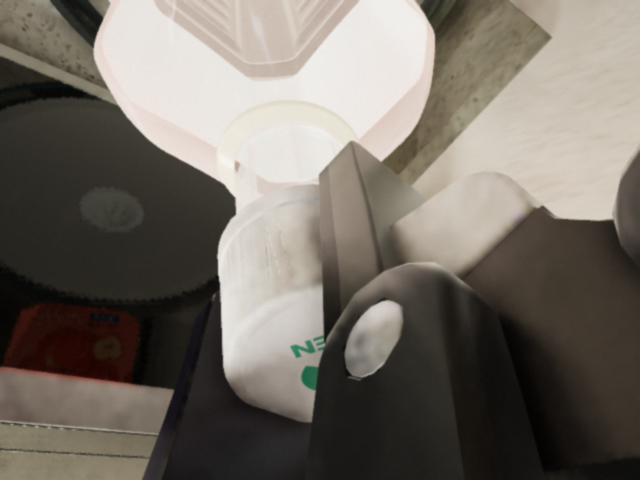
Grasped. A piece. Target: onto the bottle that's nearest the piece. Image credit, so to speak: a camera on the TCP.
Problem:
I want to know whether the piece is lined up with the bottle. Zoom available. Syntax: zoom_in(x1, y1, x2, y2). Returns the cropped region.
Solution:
zoom_in(170, 60, 450, 340)
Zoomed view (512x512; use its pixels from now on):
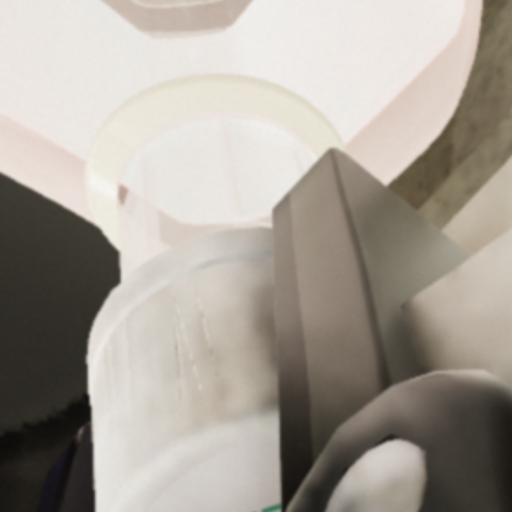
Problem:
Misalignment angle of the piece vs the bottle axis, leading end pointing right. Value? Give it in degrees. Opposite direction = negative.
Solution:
-2
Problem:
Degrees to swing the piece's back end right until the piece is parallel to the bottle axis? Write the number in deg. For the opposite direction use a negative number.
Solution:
-2
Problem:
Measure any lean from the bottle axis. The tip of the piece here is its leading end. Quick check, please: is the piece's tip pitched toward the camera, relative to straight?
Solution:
No
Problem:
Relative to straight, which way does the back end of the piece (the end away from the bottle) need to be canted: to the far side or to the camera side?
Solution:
Far side
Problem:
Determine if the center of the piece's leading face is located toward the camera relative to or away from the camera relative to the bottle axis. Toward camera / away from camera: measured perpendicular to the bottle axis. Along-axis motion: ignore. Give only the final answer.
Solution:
toward
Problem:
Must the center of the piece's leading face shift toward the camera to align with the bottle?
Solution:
no
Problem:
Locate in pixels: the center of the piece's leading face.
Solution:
(252, 363)
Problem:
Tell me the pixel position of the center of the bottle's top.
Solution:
(244, 311)
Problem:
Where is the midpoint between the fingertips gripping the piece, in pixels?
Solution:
(265, 376)
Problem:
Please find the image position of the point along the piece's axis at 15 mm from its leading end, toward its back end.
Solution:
(277, 479)
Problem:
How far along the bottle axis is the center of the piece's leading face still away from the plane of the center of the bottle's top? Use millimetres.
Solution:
9 mm
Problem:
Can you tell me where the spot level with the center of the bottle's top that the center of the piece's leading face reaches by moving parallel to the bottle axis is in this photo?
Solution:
(242, 300)
